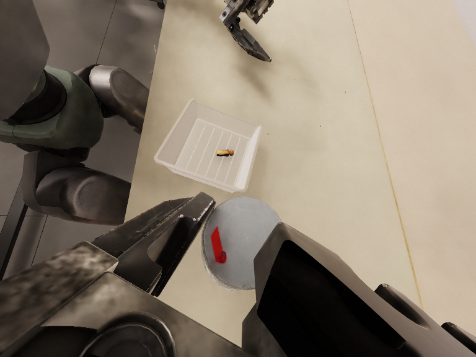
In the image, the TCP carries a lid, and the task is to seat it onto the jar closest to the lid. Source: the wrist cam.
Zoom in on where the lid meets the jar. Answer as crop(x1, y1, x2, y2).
crop(160, 180, 310, 330)
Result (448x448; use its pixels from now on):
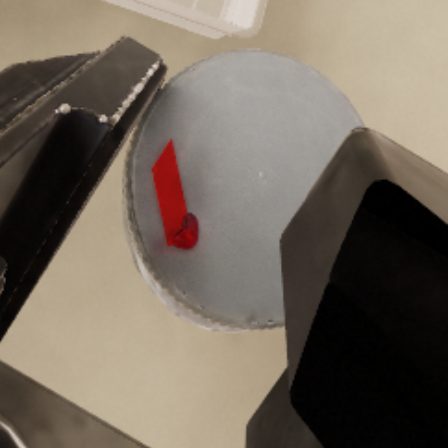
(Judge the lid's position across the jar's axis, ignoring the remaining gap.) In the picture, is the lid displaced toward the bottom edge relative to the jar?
No
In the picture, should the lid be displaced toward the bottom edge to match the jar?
Yes
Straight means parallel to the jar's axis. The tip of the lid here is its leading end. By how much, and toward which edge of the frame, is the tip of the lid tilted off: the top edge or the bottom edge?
7.6° toward the bottom edge
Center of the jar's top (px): (243, 215)
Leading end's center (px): (249, 177)
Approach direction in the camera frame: [-0.18, 0.26, 0.95]
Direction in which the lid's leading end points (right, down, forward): [-0.24, 0.38, 0.89]
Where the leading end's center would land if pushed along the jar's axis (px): (244, 175)
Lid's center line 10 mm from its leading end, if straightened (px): (260, 181)
